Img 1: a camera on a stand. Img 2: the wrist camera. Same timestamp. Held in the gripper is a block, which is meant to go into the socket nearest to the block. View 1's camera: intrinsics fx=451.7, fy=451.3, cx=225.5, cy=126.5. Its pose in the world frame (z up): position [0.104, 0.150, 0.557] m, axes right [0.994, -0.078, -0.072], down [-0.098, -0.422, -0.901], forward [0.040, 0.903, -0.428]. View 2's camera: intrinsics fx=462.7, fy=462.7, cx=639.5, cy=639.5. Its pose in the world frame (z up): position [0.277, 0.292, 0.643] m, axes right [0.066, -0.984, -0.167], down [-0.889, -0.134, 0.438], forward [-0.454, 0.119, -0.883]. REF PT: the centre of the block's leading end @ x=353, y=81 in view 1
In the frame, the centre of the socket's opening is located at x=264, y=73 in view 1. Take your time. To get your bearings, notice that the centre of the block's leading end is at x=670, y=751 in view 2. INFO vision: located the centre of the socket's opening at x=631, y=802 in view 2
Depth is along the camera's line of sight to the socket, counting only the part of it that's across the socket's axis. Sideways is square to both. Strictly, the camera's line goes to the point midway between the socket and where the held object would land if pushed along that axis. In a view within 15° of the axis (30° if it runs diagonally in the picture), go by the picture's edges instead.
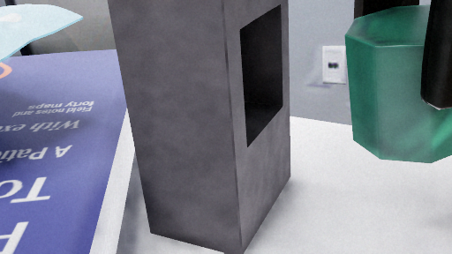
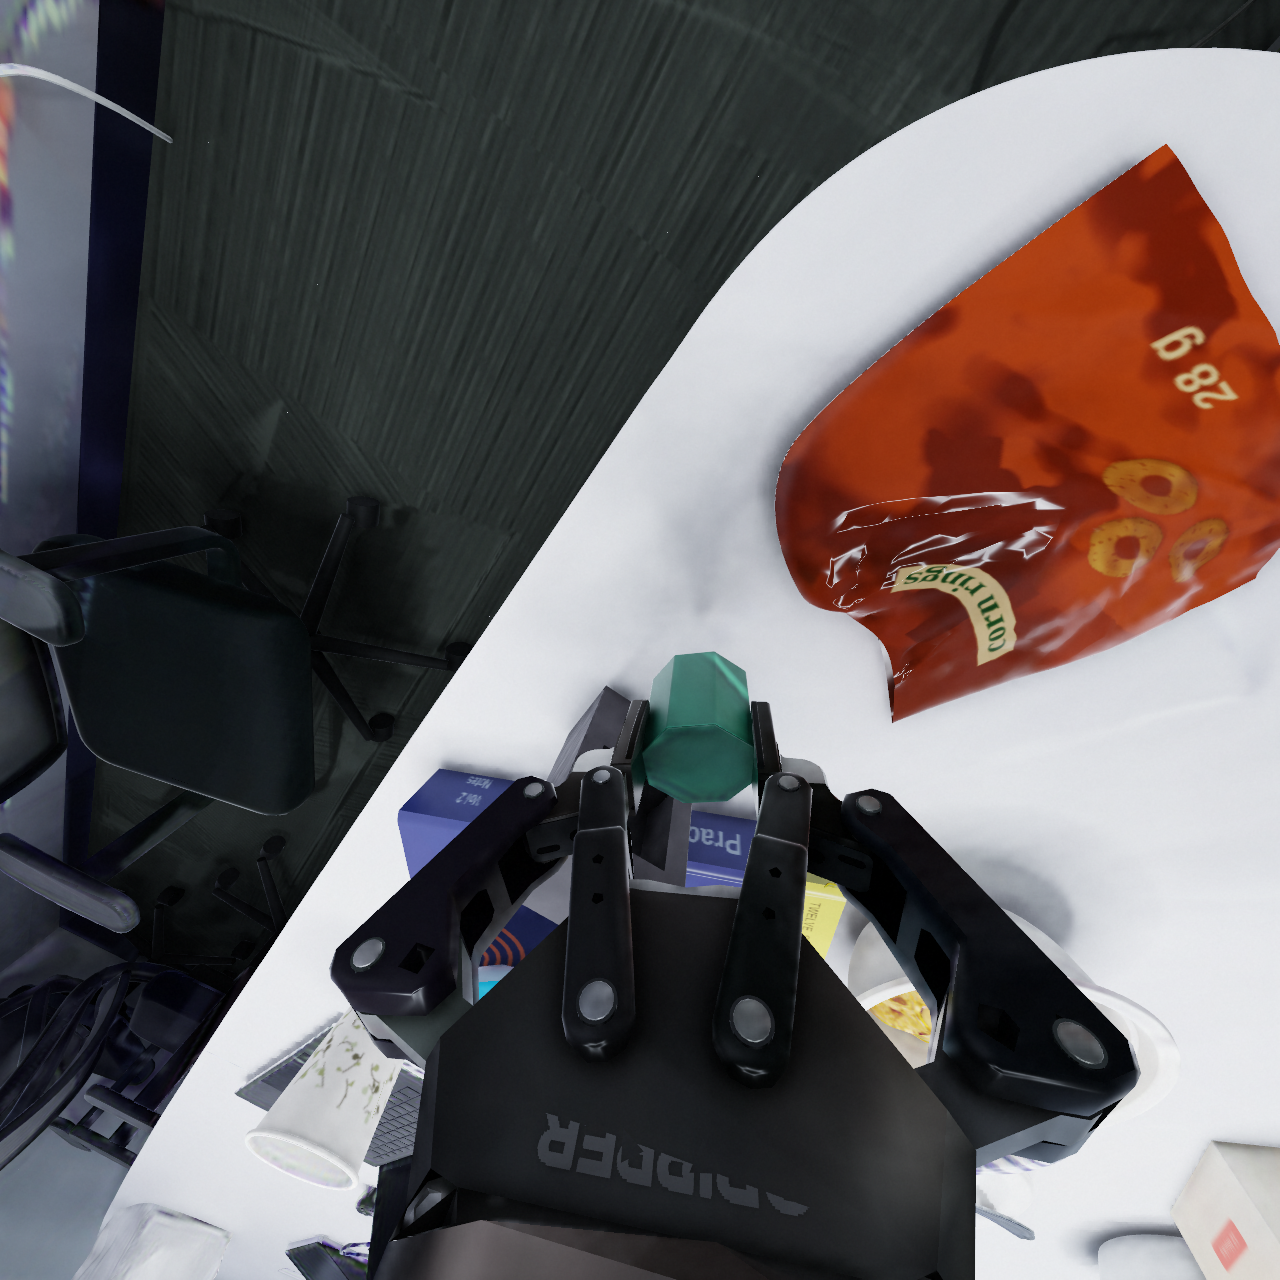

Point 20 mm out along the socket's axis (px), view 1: x=317, y=77
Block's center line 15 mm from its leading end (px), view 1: x=398, y=81
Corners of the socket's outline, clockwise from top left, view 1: x=239, y=29, x=280, y=3, x=283, y=106, x=247, y=148
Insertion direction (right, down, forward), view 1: [-0.90, -0.12, 0.41]
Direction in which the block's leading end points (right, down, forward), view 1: [-0.88, -0.05, 0.47]
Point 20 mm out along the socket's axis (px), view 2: x=658, y=775
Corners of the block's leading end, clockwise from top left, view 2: x=656, y=705, x=691, y=725, x=686, y=805, x=645, y=783
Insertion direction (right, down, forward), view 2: [-0.55, 0.70, 0.45]
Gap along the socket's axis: 32.2 mm
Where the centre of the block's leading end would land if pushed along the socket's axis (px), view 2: x=626, y=797
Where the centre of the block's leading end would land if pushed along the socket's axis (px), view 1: x=267, y=74

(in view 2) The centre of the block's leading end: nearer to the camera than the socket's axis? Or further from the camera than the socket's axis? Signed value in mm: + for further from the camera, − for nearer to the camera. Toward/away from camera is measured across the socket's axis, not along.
0.1

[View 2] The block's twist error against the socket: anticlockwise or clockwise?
The twist error is anticlockwise.

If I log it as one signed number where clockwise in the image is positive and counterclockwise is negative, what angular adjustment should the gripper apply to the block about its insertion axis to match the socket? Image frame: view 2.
6°

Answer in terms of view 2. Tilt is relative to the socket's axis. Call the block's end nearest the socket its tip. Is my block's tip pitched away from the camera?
Yes.
